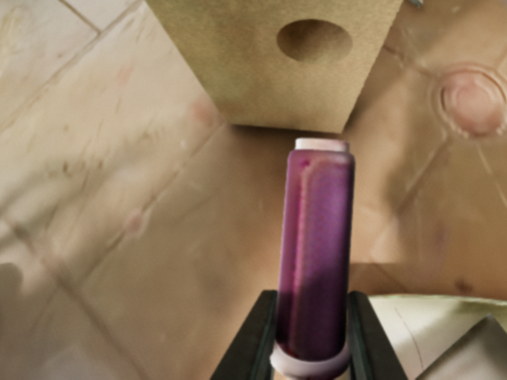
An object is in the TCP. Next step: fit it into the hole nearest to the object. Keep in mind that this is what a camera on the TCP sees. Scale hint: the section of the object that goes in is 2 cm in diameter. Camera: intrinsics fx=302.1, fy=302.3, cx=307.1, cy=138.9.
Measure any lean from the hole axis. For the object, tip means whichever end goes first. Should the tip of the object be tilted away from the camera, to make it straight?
Yes

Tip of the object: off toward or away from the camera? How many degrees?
Toward, 12°

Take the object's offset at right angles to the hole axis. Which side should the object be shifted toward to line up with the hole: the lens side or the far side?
the lens side

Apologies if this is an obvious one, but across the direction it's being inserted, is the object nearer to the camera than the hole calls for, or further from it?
further

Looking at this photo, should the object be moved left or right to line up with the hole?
It should be moved left.
